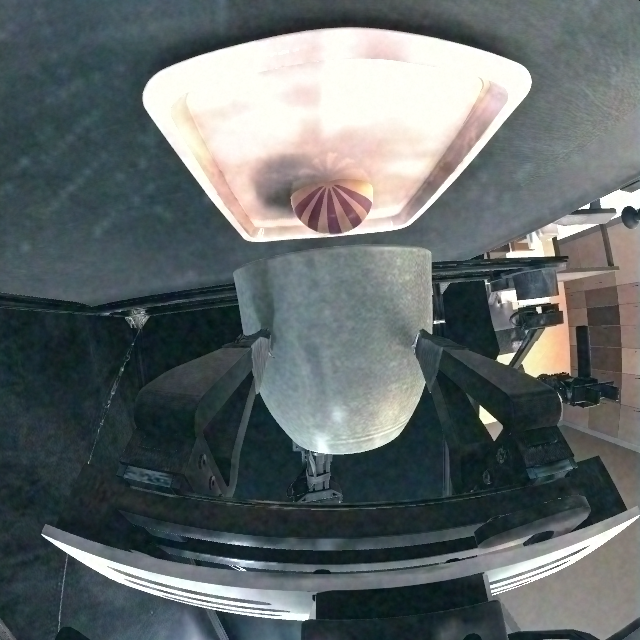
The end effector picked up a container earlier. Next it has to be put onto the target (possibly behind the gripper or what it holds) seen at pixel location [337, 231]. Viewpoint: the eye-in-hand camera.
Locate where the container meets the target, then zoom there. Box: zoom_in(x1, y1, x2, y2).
zoom_in(160, 110, 480, 430)
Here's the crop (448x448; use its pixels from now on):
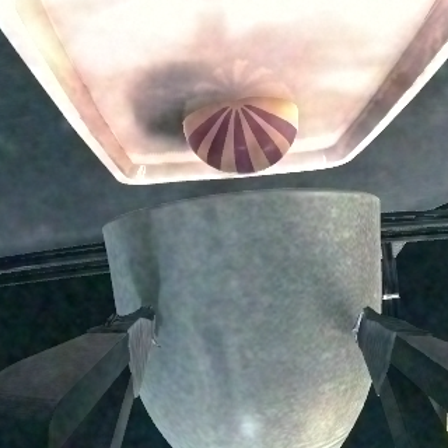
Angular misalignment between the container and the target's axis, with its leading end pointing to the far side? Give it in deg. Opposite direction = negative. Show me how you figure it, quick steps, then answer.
If it were straight, the container would be seen about 78° from end-on
It's seen about 83° from end-on
Its tail end leans 83 - 78 = 5° to the far side, so its leading end points to the near side
Answer: -5
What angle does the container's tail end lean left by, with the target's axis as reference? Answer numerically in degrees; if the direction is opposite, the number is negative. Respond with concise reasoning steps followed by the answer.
Leading end at [242, 212]
50 mm back along its center line: [252, 321]
If it were straight, that would be at [254, 322]
The difference has a component of 2.4 px left
At about 2.22 px/mm, that's 2.4 / 2.22 = 1.1 mm
Its tail end leans asin(1.1 / 50) = 1° that way, so its leading end points right
Answer: +1
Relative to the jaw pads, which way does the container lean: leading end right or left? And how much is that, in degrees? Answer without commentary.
7 degrees left
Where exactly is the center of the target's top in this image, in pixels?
[247, 170]
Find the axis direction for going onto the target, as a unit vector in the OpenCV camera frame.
[-0.11, -0.99, 0.03]
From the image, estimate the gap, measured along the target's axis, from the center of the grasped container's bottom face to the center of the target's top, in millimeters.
21.8
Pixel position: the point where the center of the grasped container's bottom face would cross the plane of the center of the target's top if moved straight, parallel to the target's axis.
[236, 166]
